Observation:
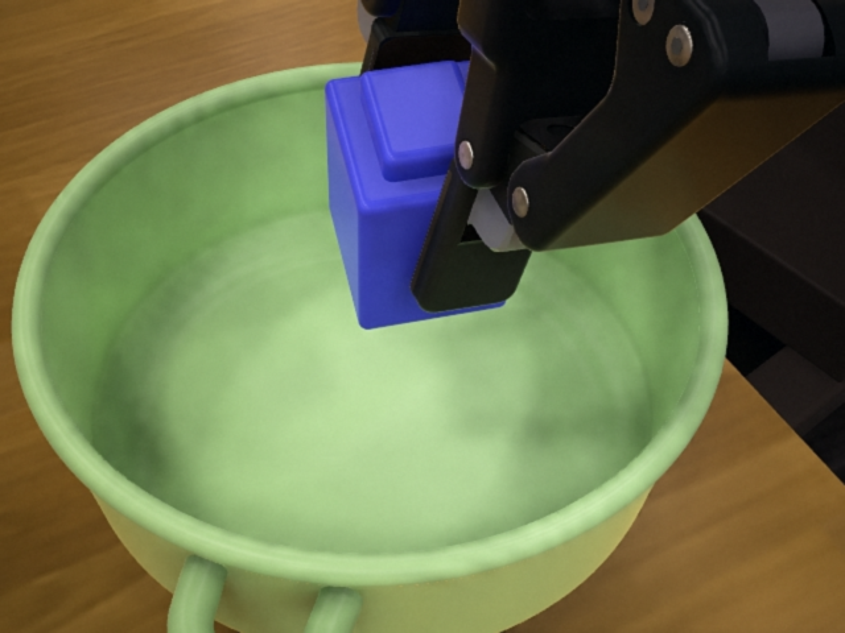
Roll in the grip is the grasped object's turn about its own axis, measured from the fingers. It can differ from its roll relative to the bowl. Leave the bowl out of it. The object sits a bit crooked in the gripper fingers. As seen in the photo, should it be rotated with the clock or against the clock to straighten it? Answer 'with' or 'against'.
against
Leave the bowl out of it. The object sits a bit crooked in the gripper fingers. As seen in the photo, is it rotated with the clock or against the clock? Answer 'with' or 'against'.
with
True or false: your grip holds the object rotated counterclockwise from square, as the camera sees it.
False
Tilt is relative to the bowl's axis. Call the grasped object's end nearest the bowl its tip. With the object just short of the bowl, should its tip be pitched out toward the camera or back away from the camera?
Out toward the camera
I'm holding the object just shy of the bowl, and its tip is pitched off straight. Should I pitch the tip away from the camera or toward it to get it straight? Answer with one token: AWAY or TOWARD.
TOWARD
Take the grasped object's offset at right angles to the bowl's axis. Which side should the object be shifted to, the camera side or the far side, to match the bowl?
The far side, 1.0 mm.
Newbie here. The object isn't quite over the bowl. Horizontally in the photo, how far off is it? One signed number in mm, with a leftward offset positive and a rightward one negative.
-9.4 mm
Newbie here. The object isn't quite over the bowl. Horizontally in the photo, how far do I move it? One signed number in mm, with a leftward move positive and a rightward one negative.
+9.4 mm
